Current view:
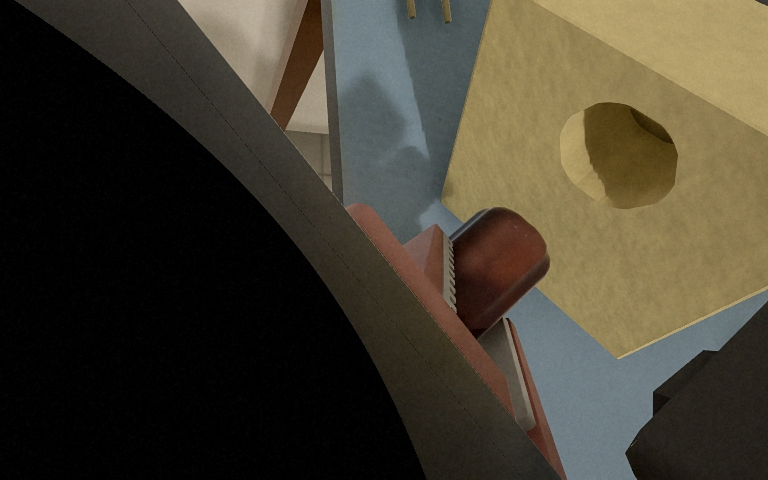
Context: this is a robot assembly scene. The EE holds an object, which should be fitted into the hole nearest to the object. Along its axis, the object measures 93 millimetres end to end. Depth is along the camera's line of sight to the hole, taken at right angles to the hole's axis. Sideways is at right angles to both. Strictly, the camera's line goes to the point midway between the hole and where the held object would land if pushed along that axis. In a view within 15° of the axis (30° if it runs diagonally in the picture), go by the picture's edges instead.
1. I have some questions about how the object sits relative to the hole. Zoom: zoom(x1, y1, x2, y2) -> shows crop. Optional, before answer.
zoom(400, 40, 730, 370)
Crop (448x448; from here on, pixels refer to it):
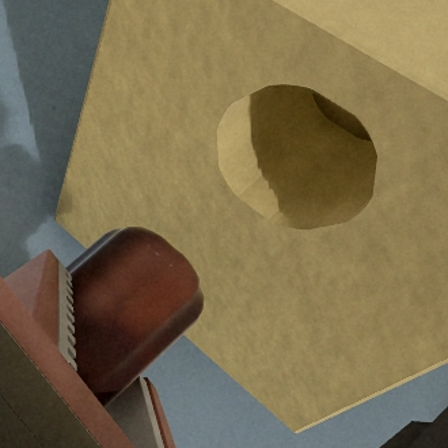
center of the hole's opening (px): [288, 161]
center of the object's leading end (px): [166, 262]
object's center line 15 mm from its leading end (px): [116, 306]
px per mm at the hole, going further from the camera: 4.4
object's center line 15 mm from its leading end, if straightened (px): [119, 302]
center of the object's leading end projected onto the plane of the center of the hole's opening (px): [228, 207]

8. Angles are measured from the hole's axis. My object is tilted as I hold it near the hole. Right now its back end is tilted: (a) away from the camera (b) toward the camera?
a

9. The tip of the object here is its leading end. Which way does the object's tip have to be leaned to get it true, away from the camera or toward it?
Away

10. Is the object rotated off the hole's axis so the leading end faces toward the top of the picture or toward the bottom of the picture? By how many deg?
0°

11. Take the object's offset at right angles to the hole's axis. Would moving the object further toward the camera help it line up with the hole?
Yes

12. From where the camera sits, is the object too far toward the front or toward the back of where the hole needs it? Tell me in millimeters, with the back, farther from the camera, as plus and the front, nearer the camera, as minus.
+20 mm
